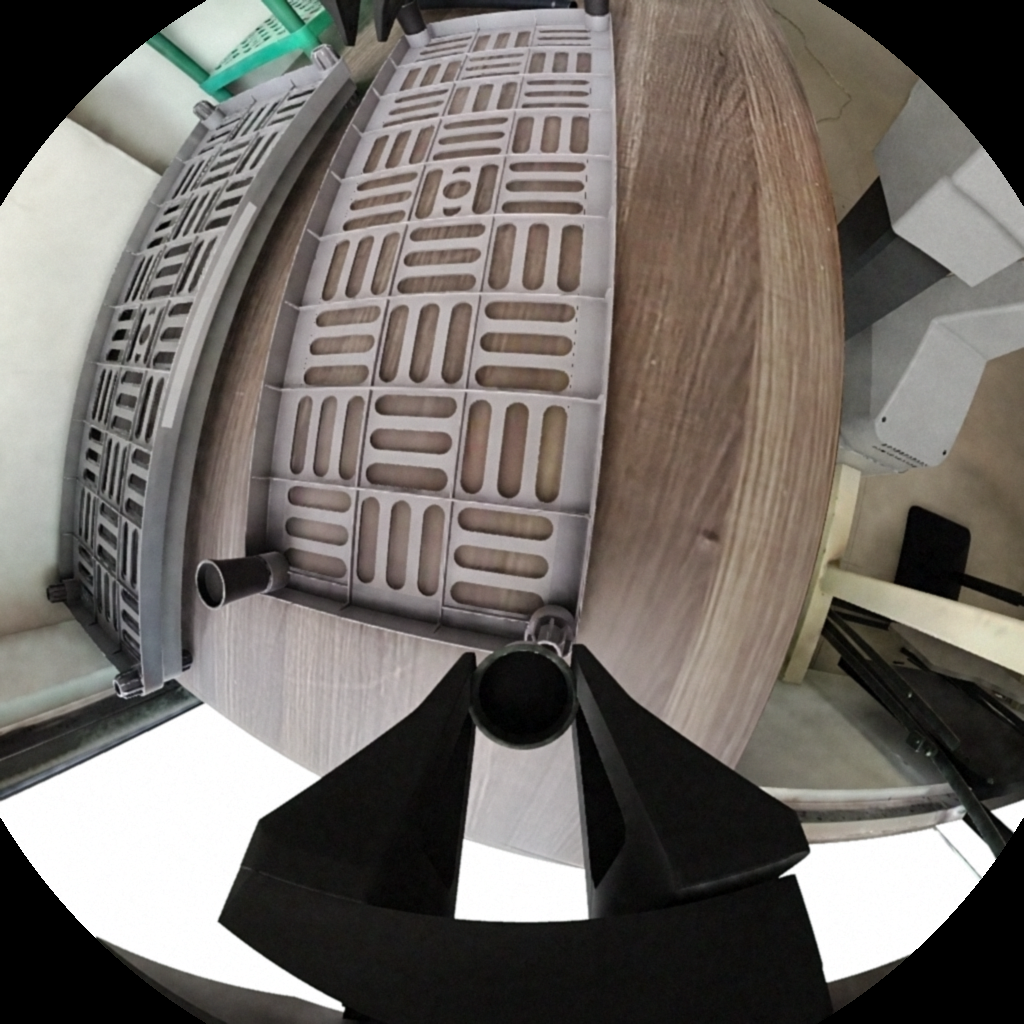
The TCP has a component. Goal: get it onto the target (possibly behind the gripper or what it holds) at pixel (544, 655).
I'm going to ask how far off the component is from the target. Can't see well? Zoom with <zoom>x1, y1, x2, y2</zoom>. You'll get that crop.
<zoom>410, 540, 630, 760</zoom>
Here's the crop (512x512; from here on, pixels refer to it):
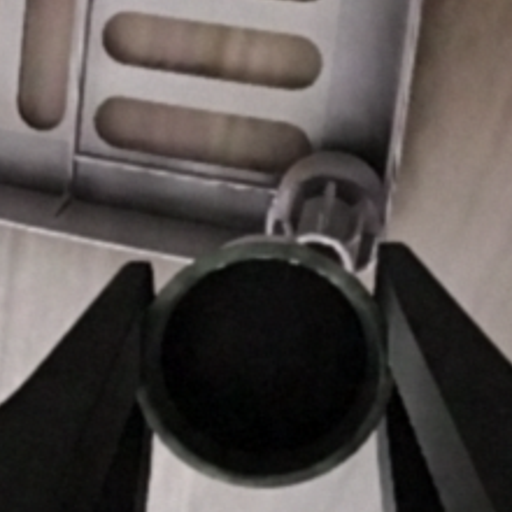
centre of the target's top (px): [313, 269]
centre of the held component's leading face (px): [264, 308]
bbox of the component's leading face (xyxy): [188, 233, 341, 381]
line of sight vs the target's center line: 22°
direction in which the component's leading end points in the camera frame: [0.03, 0.22, 0.97]
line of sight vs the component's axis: 10°
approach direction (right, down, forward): [0.17, -0.03, 0.99]
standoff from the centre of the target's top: 34.5 mm
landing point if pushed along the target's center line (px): [292, 232]
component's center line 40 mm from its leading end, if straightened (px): [211, 450]
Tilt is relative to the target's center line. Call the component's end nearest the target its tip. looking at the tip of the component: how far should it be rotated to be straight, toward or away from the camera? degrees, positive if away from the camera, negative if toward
-16°
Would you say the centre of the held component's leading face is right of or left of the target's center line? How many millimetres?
left, 5.7 mm
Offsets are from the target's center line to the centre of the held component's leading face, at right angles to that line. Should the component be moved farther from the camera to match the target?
Yes
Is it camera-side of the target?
Yes.
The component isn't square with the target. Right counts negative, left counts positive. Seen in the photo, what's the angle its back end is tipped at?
-4°
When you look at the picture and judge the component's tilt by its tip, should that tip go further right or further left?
The tip should go further right.
